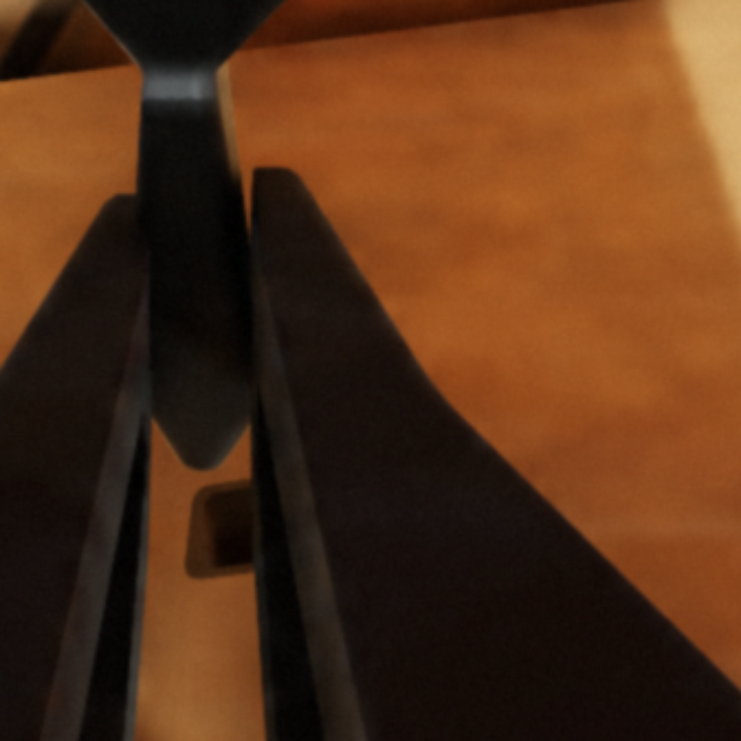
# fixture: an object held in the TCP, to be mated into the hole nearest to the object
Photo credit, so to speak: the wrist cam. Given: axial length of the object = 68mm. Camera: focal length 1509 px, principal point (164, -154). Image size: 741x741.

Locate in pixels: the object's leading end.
(208, 451)
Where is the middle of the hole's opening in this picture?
(255, 523)
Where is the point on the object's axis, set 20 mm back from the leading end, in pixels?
(199, 280)
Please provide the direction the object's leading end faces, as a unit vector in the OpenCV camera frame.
[0.05, 0.84, 0.54]
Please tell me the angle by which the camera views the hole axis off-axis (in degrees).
33.3
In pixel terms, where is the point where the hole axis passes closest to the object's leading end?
(242, 405)
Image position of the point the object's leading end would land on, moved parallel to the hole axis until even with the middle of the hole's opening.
(224, 569)
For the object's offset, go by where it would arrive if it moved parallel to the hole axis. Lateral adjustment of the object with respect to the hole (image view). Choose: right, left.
Right
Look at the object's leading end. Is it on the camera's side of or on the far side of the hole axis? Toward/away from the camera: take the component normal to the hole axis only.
Camera's side
